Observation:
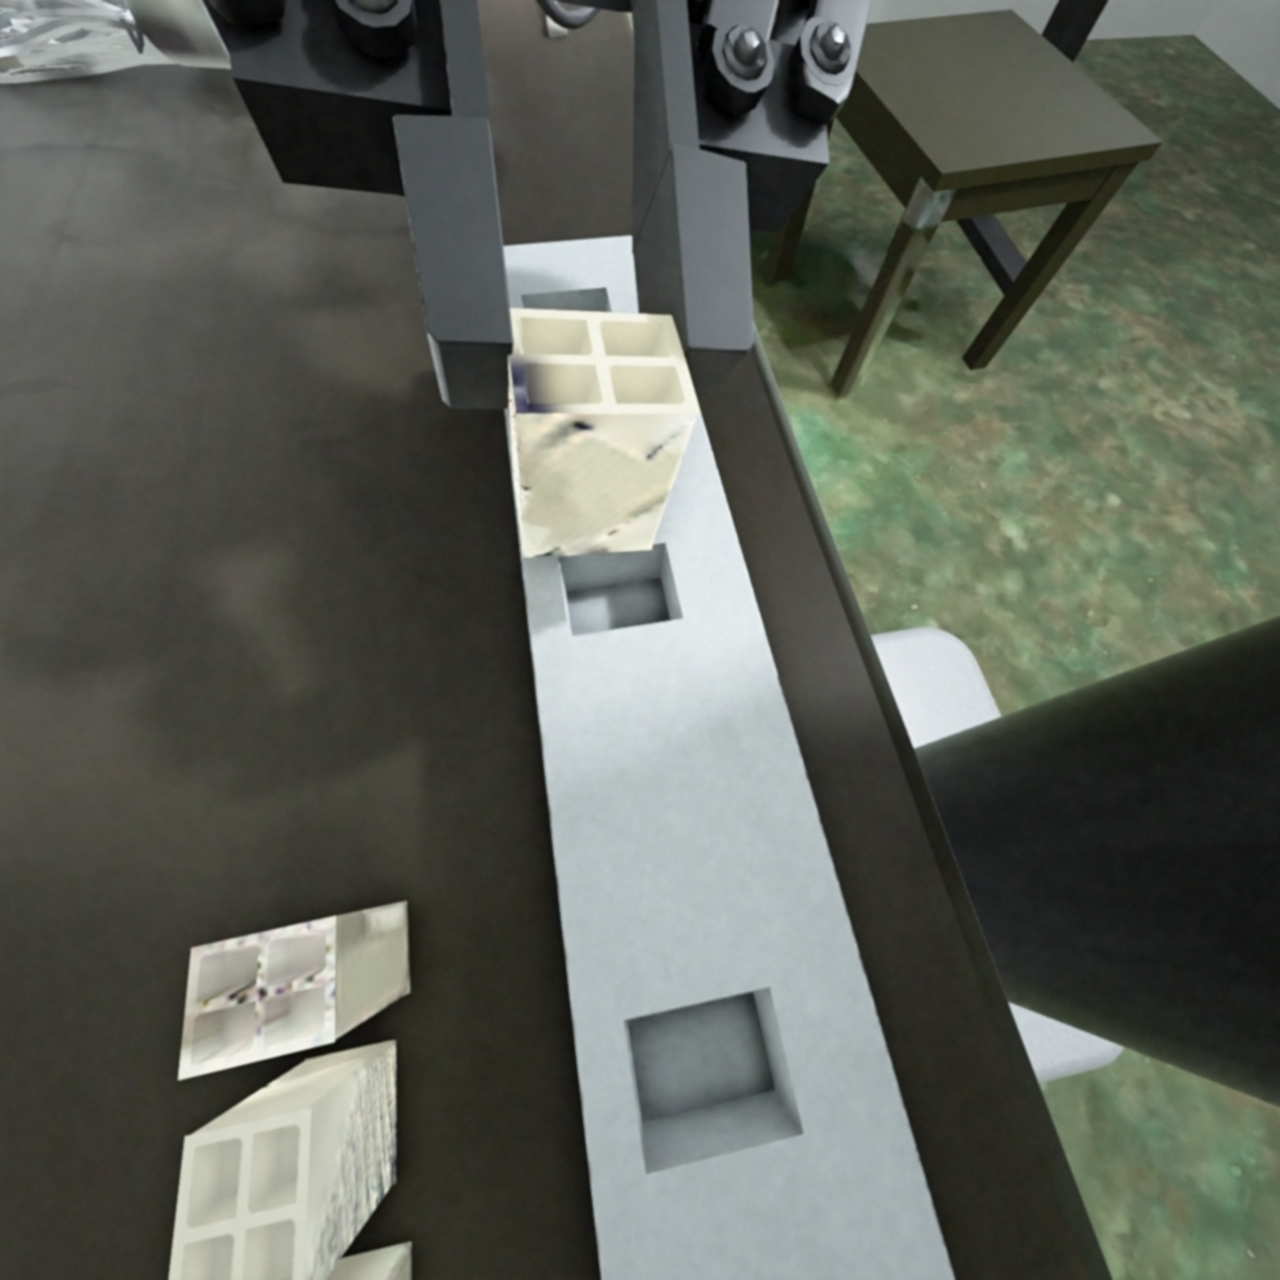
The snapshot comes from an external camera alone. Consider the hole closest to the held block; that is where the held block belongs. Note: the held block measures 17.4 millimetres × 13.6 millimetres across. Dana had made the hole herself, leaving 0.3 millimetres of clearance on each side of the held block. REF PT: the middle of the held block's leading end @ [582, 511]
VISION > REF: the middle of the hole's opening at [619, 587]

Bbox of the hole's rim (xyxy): [558, 542, 683, 636]
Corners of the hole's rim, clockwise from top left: [558, 557], [665, 542], [683, 618], [569, 636]
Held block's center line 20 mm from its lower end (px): [596, 393]
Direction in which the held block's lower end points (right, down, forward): [-0.17, 0.39, 0.91]
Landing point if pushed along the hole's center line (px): [588, 562]

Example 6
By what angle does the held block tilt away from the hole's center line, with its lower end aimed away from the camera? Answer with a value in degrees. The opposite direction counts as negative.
-0.2

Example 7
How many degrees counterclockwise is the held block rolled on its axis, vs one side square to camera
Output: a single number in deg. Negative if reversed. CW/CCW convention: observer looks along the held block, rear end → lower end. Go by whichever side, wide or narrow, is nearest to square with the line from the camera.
13.6

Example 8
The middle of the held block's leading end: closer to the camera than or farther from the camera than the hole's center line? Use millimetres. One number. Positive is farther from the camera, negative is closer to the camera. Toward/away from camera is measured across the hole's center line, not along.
4.9

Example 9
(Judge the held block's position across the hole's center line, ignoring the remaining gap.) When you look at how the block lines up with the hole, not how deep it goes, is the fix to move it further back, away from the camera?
No
